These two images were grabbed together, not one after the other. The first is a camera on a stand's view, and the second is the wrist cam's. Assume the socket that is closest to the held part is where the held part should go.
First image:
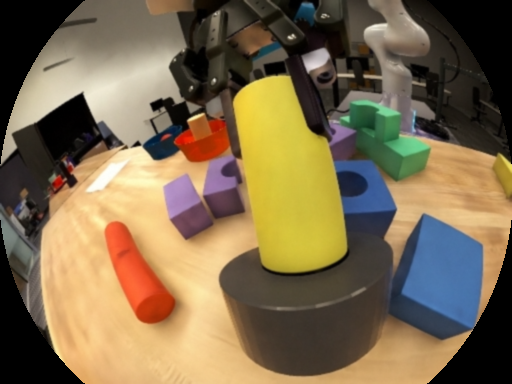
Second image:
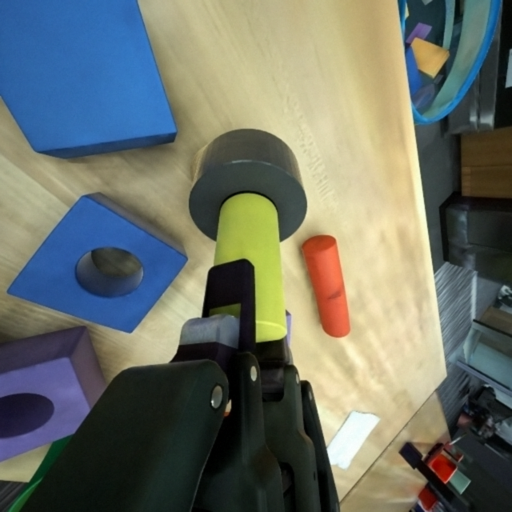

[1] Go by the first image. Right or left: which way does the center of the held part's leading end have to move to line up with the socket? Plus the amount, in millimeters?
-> 0 mm

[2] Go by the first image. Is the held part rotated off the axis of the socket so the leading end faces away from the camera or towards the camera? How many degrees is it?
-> towards, 1°

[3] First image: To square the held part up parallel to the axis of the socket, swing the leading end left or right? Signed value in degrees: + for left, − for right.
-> 0
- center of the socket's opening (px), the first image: (304, 255)
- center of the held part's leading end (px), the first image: (304, 255)
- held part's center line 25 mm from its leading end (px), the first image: (294, 200)
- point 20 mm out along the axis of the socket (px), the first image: (297, 212)
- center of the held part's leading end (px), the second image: (248, 216)
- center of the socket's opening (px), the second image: (248, 215)
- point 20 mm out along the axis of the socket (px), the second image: (248, 239)
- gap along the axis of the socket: 0 mm
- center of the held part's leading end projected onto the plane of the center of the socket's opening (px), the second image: (248, 215)
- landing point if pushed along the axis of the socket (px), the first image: (304, 255)
